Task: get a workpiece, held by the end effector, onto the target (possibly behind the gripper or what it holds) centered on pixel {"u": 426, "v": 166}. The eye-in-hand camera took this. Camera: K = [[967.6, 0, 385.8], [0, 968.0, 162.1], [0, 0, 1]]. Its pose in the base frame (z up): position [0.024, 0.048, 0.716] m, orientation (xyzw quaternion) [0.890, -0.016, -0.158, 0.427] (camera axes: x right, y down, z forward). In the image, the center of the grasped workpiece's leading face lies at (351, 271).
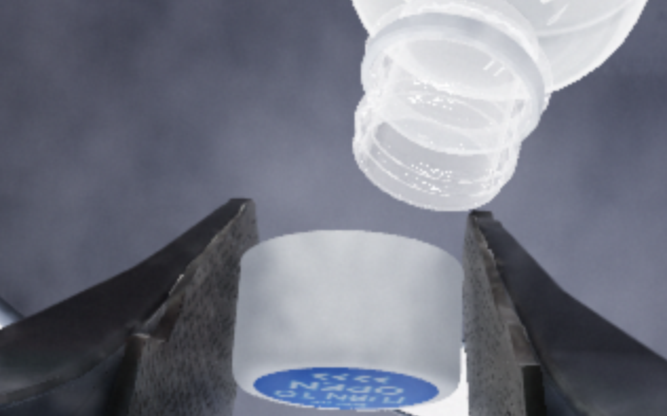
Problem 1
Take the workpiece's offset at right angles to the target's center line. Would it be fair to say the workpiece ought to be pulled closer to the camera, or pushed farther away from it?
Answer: pushed
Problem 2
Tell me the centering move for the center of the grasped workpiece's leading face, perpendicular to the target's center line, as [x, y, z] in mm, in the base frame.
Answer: [3.3, -7.3, 0.0]
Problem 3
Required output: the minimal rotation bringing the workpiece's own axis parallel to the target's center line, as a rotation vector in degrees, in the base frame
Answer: [-14, -11, 0]
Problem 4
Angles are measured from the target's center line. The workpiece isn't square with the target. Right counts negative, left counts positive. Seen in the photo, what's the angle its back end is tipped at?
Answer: -15.4°
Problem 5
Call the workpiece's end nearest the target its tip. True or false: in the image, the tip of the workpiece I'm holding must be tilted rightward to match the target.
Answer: True
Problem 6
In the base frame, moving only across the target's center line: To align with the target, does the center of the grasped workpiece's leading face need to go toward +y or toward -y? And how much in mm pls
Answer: -y, 7 mm
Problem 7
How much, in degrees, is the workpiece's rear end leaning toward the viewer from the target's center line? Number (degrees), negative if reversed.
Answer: -9.3
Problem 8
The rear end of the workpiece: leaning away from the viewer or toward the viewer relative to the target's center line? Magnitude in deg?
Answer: away, 9.3°
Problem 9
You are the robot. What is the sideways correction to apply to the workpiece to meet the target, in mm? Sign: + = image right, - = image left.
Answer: +6 mm
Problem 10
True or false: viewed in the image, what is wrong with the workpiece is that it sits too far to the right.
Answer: False
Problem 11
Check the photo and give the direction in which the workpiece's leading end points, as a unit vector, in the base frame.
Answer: [-0.20, 0.24, -0.95]
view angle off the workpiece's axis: 70.7°
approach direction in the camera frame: [0.27, -0.77, 0.58]
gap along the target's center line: 26 mm
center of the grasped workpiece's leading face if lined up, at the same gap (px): (383, 302)
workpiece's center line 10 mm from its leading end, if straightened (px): (330, 333)
